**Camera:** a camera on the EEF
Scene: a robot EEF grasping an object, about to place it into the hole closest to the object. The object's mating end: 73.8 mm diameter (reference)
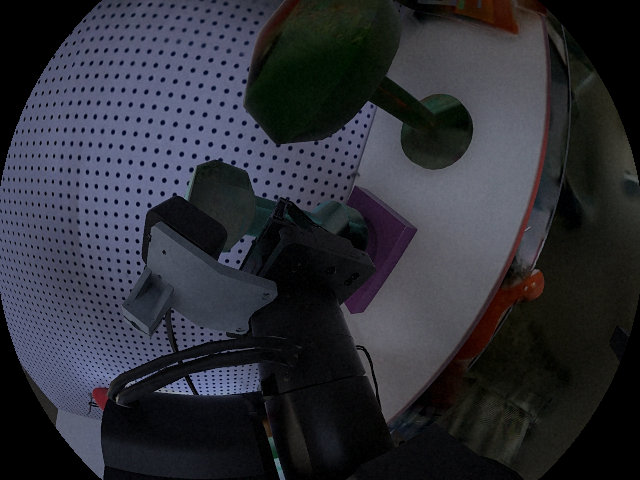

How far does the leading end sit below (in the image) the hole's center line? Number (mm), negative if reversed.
-6.4
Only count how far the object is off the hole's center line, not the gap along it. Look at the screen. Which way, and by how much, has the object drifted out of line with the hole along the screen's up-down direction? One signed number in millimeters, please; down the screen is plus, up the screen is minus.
-6.4 mm
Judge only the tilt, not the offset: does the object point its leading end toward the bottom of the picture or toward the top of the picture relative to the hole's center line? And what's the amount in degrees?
Down, 5°
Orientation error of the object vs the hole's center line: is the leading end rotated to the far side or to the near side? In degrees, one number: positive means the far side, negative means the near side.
9
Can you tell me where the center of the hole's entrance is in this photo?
(355, 245)
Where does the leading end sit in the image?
(347, 239)
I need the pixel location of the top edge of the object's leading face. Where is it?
(352, 213)
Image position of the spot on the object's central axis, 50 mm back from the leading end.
(316, 231)
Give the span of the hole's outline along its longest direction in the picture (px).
62 px
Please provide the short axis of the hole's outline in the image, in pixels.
40 px
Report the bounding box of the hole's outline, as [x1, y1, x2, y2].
[336, 215, 377, 277]
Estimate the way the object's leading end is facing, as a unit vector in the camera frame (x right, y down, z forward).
[0.75, 0.17, 0.64]
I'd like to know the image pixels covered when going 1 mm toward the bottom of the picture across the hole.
0.8
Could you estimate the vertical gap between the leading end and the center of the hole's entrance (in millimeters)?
12.9 mm
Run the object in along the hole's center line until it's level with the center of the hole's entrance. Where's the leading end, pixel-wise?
(355, 240)
